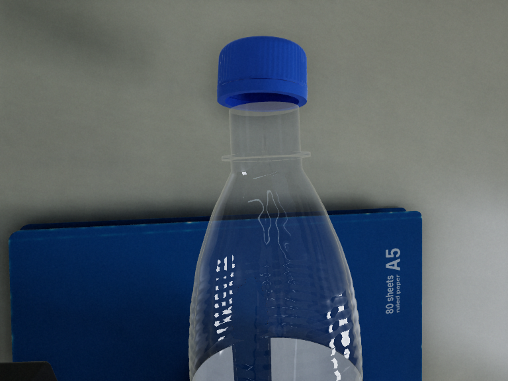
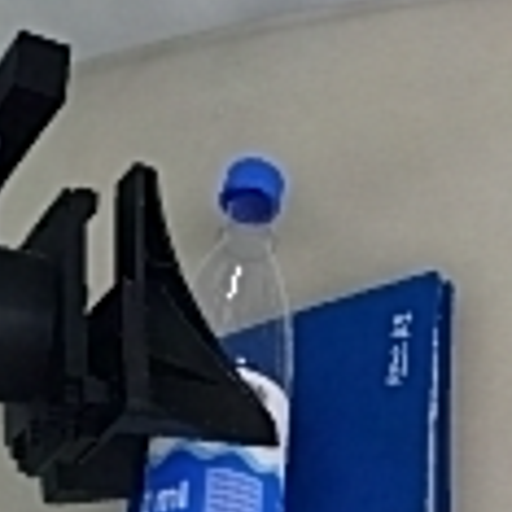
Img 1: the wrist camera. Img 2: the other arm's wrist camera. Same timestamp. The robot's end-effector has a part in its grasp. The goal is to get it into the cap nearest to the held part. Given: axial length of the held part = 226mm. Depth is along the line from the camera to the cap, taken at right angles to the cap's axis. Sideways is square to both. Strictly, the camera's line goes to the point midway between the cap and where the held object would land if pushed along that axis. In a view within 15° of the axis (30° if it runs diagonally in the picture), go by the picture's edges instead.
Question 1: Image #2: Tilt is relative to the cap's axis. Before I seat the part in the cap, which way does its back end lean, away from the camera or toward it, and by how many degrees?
Toward the camera, by 3 degrees.
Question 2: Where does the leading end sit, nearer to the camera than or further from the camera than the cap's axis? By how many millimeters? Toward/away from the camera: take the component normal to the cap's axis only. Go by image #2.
further, 0.4 mm
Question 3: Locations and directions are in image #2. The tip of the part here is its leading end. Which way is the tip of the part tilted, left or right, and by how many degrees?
Left, 2 degrees
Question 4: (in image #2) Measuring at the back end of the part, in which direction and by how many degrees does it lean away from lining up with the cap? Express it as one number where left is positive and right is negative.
-2°
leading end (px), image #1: [263, 109]
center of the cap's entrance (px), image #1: [261, 102]
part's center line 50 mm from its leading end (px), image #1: [270, 247]
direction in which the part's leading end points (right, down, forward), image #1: [-0.05, -1.00, -0.03]
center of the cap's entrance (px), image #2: [248, 205]
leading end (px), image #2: [252, 210]
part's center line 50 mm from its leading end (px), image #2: [236, 301]
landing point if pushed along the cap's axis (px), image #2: [253, 207]
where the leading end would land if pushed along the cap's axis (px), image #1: [264, 103]
